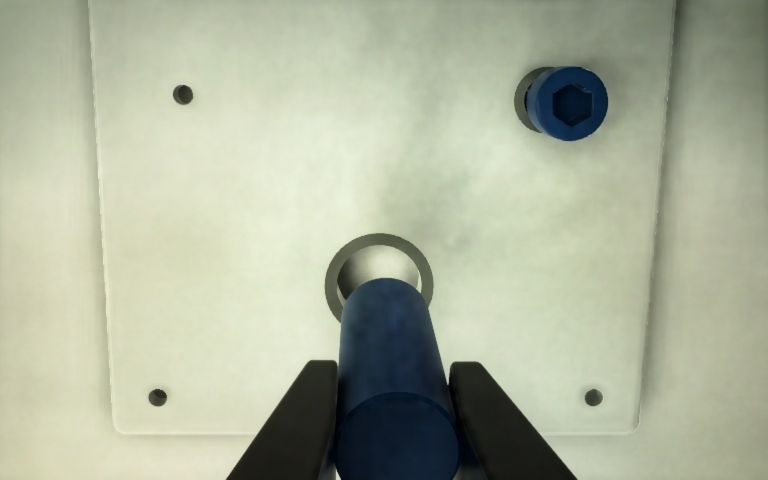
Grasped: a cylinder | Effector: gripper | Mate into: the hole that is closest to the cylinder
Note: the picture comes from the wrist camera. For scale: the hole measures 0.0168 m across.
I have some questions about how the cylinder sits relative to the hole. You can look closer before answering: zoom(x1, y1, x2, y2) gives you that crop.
zoom(190, 130, 540, 480)
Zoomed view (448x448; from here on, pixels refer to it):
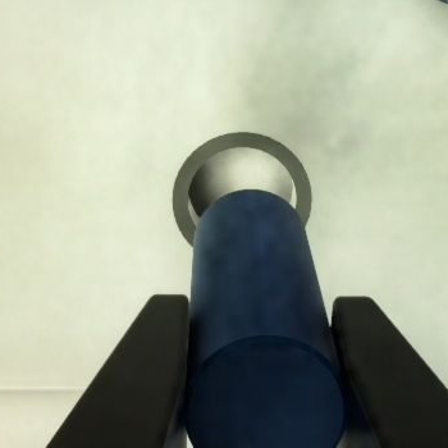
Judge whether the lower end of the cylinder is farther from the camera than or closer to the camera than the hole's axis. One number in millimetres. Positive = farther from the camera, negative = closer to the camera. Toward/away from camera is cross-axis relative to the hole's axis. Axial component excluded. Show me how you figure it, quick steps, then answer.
Leading end at [250, 242], hole at [242, 200]
Gap along the axis ≈ 16.2 mm
Pushed straight in, it lands at [246, 210]
Its miss has a component of 10.4 px farther from the camera
Scale that way ≈ 6.12 px/mm
Offset = 10.4 / 6.12 = 1.7 mm
So: 1.7
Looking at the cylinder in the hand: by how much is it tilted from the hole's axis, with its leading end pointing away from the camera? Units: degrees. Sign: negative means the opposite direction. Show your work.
If it were straight, the cylinder would be seen about 18° from end-on
It's seen about 20° from end-on
Its tail end leans 20 - 18 = 2° farther from the camera, so its leading end points closer to the camera
So: -2
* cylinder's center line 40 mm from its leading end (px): [262, 371]
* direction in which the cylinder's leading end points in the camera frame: [-0.03, -0.25, 0.97]
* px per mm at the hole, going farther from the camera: 6.1
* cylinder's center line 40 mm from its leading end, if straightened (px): [264, 359]
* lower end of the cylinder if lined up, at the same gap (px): [245, 231]
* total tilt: 2°
